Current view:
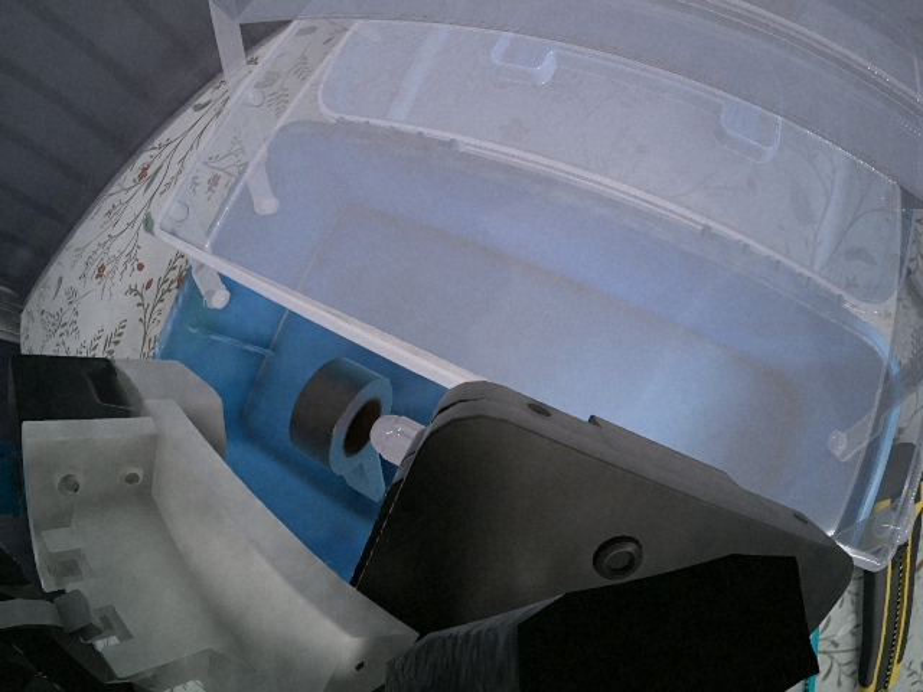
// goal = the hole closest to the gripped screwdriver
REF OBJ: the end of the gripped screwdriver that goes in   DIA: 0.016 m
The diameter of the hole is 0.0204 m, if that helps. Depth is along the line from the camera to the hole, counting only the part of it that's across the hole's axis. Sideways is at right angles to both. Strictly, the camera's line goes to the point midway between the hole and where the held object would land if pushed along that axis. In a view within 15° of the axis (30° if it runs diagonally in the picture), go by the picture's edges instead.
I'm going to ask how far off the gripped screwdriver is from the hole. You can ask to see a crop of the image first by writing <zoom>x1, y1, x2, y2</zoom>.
<zoom>280, 360, 430, 510</zoom>
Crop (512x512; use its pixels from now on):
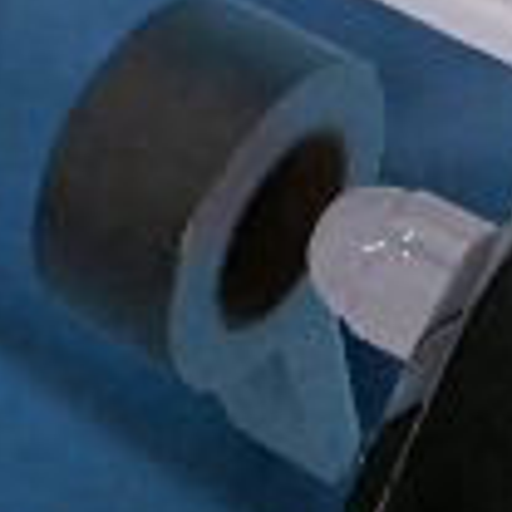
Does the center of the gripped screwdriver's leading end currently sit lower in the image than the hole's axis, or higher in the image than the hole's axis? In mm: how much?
2.0 mm higher
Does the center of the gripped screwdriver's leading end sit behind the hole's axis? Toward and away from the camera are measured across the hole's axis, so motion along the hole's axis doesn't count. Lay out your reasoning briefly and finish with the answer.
Leading end at [319, 225], hole at [284, 229]
Gap along the axis ≈ 1.7 mm
Pushed straight in, it lands at [305, 217]
Its miss has a component of 13.3 px away from the viewer
Scale that way ≈ 3.82 px/mm
Offset = 13.3 / 3.82 = 3.5 mm
Answer: Yes
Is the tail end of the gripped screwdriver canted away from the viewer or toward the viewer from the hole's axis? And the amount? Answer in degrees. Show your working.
Leading end at [319, 225]
10 mm back along its center line: [405, 269]
If it were straight, that would be at [401, 269]
The difference has a component of 5.2 px away from the viewer
At about 3.14 px/mm, that's 5.2 / 3.14 = 1.7 mm
Its tail end leans asin(1.7 / 10) = 10° that way, so its leading end points toward the viewer
Answer: 10° away
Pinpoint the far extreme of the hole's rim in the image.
[318, 247]
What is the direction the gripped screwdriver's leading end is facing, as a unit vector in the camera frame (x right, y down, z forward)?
[-0.90, -0.42, 0.11]
